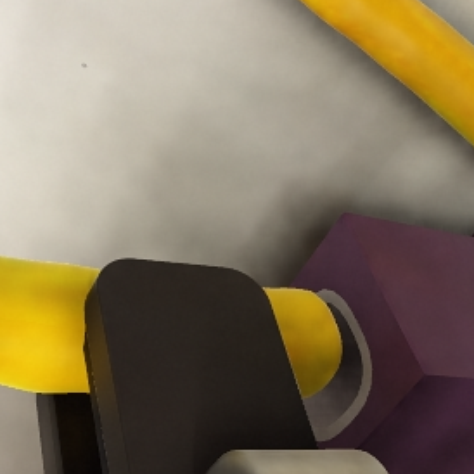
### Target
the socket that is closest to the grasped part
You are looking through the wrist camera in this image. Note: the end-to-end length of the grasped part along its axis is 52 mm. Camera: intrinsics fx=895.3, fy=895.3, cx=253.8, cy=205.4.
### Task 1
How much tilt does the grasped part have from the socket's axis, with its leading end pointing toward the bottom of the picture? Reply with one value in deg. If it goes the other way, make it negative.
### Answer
-0.4
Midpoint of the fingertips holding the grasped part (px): (153, 326)
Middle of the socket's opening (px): (321, 364)

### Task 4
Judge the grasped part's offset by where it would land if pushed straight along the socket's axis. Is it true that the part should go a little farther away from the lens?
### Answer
Yes

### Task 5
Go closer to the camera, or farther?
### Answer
Farther.
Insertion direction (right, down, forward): [0.84, 0.16, 0.53]
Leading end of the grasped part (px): (319, 344)
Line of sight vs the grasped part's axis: 53.9°

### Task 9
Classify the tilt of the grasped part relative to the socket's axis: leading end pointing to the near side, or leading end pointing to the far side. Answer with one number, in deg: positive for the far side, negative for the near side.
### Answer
-0.9
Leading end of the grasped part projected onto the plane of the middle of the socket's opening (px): (354, 347)
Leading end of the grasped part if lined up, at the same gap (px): (287, 361)
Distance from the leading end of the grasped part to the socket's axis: 8 mm
